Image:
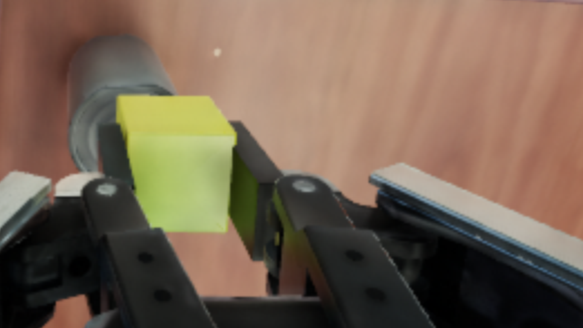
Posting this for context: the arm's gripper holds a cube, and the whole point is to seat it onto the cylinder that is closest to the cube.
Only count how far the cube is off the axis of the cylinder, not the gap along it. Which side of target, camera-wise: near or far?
Near.

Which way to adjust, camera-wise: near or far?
Far.

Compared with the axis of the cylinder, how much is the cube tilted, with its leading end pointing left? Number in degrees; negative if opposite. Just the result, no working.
1

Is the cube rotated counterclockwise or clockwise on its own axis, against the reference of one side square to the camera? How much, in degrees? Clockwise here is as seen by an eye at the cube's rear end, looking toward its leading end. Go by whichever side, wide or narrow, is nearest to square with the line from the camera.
Clockwise, 23°

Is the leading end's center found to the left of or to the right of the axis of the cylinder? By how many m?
Right, 0.0095 m

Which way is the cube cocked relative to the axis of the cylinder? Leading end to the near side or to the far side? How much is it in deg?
Far side, 2°
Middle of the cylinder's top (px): (130, 138)
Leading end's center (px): (160, 139)
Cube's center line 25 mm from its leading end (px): (176, 177)
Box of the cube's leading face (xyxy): [113, 94, 209, 182]
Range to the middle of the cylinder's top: 19.8 cm
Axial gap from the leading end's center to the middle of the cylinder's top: 0.0136 m
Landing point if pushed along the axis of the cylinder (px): (154, 121)
